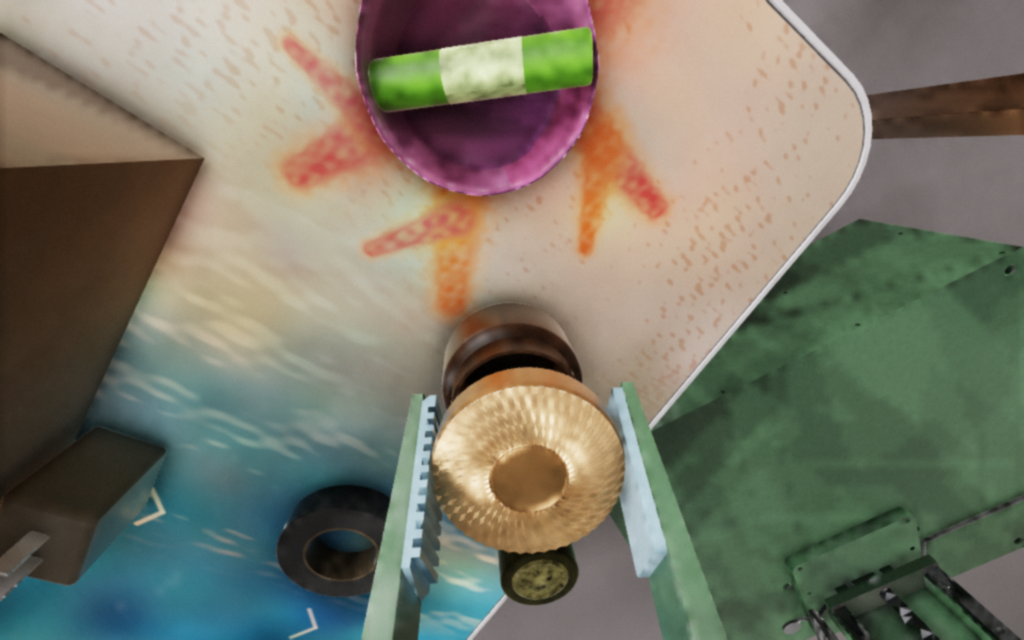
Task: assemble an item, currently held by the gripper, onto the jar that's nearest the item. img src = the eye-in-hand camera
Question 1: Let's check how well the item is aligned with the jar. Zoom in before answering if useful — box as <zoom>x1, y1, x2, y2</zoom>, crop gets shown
<zoom>340, 280, 650, 590</zoom>
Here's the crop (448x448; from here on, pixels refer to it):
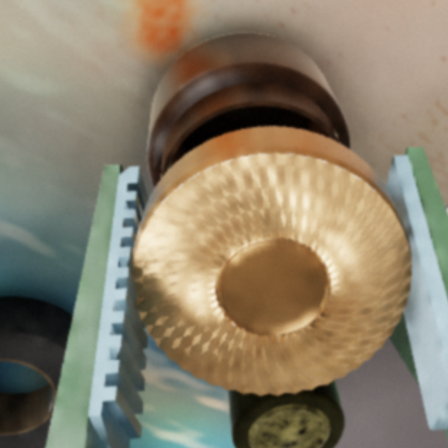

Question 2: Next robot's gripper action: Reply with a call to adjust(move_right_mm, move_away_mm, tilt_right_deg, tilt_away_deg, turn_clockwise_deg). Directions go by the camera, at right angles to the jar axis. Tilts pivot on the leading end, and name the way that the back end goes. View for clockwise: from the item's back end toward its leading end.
adjust(-0.3, 0.0, 3, 7, 0)
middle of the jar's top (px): x=256, y=186
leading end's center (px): x=269, y=246
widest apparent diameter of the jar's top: 189 px
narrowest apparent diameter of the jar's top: 158 px
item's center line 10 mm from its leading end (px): x=272, y=275
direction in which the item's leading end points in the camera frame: [-0.02, -0.27, 0.96]
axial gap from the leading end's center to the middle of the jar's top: 22.2 mm
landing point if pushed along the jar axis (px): x=257, y=186
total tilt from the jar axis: 8 degrees
